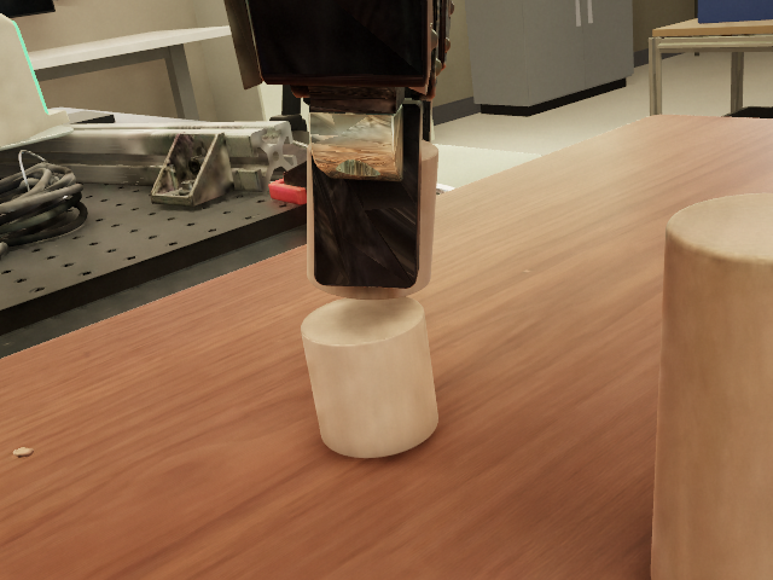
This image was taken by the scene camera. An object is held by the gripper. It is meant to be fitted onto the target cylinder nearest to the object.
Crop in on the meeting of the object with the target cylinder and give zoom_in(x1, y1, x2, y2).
zoom_in(230, 140, 480, 390)
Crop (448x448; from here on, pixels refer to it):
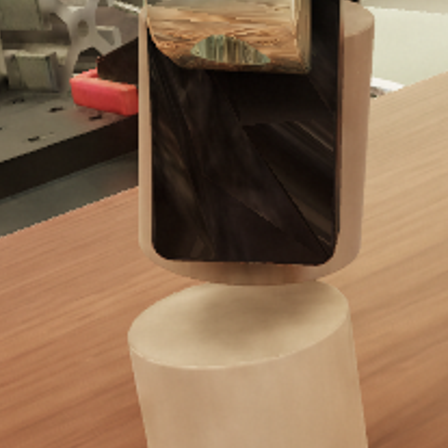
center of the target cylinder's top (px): (237, 316)
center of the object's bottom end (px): (250, 242)
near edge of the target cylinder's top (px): (243, 363)
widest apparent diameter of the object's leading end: 221 px
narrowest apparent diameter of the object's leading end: 84 px
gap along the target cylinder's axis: 9.0 mm
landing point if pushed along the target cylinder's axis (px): (259, 305)
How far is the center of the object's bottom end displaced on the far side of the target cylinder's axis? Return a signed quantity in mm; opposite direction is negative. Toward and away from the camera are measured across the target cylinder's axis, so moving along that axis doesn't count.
2.4
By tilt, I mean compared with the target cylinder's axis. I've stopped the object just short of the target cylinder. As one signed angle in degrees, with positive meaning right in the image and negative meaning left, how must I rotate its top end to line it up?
-9°
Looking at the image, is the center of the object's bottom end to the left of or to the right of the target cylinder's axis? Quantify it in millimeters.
3.1 mm right
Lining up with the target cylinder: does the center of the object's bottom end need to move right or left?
left
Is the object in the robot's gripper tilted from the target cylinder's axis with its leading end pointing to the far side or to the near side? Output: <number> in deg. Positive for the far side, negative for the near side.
2
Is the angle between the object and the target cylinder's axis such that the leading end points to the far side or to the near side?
far side
